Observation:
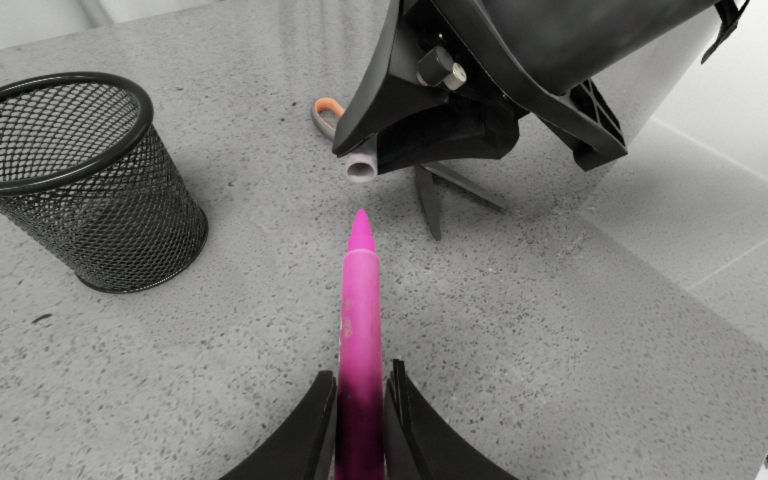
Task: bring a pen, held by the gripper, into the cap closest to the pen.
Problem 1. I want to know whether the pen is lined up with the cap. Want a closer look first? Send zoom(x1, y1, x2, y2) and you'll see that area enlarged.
zoom(320, 150, 440, 270)
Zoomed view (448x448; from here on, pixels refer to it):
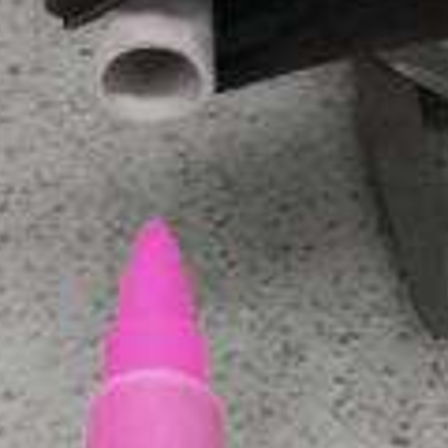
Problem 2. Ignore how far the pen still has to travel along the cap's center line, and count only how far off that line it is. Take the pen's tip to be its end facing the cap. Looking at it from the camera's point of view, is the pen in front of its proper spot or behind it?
behind
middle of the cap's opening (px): (152, 83)
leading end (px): (154, 222)
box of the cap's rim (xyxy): [102, 46, 202, 117]
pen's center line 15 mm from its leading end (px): (153, 327)
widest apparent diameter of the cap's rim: 100 px
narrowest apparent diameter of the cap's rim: 71 px
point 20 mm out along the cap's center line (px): (151, 209)
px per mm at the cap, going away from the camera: 5.7
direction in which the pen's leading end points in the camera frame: [-0.03, -0.84, 0.54]
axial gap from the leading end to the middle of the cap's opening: 17.9 mm
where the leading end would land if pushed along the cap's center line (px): (155, 111)
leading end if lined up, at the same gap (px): (151, 195)
